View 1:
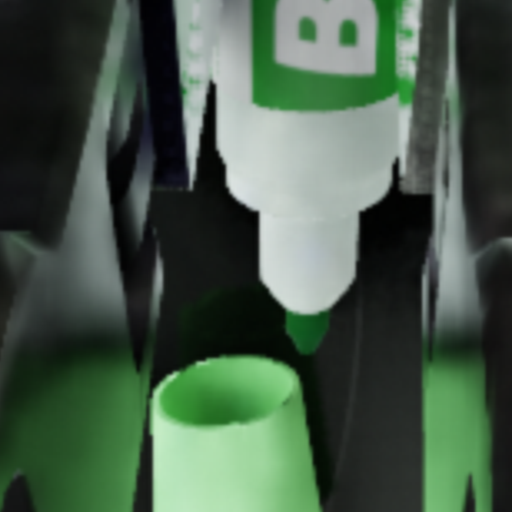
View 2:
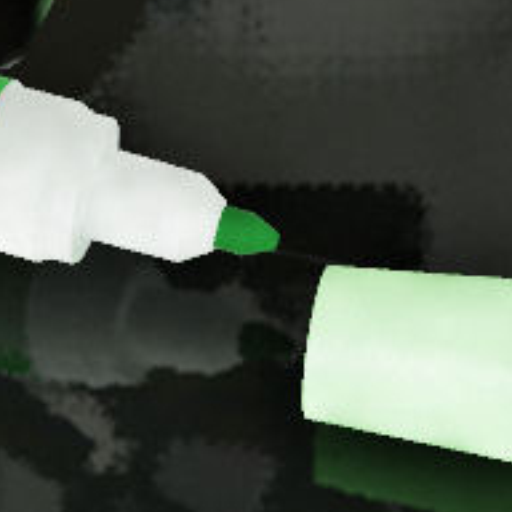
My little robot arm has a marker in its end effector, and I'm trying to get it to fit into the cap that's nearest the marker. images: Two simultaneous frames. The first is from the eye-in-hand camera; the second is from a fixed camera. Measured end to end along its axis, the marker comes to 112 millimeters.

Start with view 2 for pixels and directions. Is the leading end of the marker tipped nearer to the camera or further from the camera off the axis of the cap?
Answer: further
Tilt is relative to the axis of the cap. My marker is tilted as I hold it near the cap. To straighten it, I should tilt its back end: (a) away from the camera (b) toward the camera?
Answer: a
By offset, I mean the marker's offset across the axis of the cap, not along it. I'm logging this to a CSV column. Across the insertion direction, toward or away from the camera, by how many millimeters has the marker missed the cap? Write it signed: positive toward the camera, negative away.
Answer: -1.1
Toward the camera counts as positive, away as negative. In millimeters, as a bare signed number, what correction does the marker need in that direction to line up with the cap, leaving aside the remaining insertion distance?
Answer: 1.1
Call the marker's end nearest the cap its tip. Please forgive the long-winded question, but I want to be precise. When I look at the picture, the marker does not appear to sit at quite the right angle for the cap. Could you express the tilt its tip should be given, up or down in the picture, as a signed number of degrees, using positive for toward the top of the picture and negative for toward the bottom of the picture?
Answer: +8°
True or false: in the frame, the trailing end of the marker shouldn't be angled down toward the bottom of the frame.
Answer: False
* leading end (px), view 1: (307, 350)
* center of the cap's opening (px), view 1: (226, 390)
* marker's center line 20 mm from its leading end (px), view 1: (309, 170)
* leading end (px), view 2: (277, 242)
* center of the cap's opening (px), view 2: (317, 341)
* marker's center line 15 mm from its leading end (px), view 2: (133, 202)
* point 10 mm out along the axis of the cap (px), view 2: (217, 327)
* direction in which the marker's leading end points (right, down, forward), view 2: [0.93, 0.28, -0.22]
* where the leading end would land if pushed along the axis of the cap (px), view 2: (332, 248)
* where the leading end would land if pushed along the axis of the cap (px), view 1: (310, 400)
